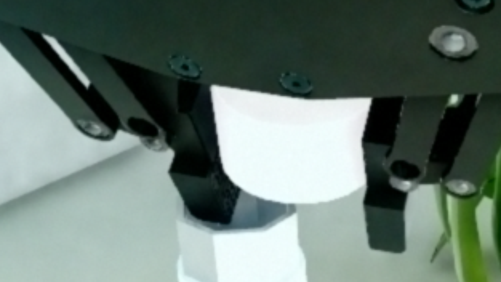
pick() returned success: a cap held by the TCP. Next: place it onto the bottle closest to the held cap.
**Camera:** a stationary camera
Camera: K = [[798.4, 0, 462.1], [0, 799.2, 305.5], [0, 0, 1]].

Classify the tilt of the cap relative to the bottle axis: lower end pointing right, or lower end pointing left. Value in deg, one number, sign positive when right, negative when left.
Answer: 1.1
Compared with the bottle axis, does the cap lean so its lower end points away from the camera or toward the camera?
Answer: away
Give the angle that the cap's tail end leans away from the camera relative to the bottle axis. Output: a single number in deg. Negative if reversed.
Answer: -10.5
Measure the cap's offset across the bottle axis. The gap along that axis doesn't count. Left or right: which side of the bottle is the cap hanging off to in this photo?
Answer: right
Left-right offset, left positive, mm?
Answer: -13.1 mm
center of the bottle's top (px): [236, 204]
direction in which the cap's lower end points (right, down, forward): [-0.10, 0.69, 0.72]
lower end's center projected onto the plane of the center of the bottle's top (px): [303, 207]
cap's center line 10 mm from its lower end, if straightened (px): [299, 105]
